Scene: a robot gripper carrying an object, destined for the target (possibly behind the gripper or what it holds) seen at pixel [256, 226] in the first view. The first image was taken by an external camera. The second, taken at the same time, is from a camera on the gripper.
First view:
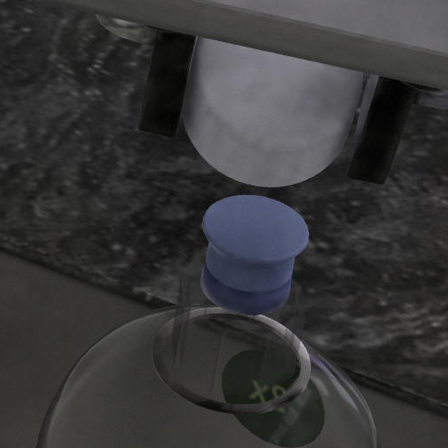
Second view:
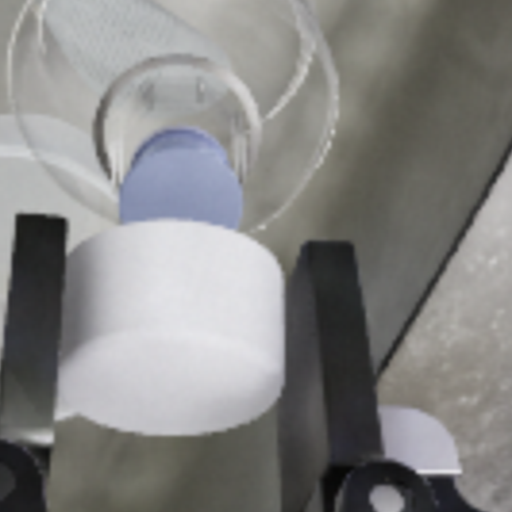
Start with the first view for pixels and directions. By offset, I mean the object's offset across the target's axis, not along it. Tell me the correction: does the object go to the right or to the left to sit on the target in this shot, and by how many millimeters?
To the right, 2.0 millimeters
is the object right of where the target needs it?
no
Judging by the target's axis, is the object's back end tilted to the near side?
Yes
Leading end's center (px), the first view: (266,108)
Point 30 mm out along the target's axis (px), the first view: (279,98)
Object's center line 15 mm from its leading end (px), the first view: (276,74)
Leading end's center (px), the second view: (170,281)
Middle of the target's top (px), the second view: (180,205)
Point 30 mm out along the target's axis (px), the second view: (184,292)
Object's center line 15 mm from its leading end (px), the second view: (168,374)
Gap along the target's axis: 27.3 mm
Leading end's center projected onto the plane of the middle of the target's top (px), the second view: (168,204)
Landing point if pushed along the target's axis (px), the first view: (245,224)
